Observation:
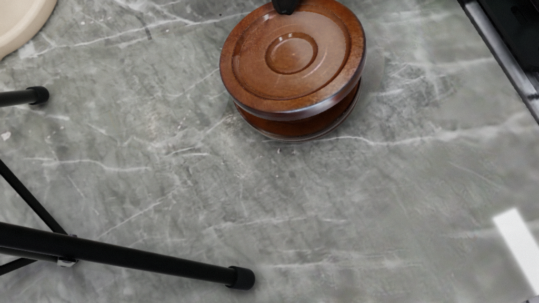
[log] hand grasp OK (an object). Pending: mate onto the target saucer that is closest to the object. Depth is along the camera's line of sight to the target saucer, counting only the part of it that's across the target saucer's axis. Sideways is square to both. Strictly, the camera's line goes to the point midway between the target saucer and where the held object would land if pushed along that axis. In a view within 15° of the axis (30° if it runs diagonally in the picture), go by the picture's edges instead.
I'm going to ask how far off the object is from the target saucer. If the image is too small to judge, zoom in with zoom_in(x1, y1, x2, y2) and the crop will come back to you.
zoom_in(160, 0, 460, 300)
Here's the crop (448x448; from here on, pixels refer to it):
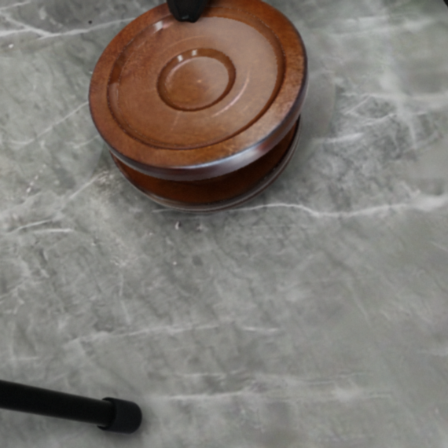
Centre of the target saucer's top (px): [199, 110]
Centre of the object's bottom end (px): [199, 89]
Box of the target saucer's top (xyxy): [103, 21, 300, 205]
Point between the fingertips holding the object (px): [166, 4]
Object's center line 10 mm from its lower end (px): [195, 77]
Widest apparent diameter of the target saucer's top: 201 px
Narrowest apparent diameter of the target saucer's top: 179 px
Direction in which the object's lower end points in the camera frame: [0.25, 0.49, 0.84]
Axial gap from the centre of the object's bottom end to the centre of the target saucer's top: 41 mm
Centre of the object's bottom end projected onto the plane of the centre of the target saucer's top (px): [213, 121]
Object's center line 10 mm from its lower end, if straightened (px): [195, 80]
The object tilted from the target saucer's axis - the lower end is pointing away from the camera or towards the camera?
Towards
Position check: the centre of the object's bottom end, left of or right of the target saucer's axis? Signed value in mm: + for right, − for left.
4
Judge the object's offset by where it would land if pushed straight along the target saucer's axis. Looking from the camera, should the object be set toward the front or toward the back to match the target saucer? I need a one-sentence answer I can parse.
It should be set toward the back.
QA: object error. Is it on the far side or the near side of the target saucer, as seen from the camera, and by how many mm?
Near side, 10 mm
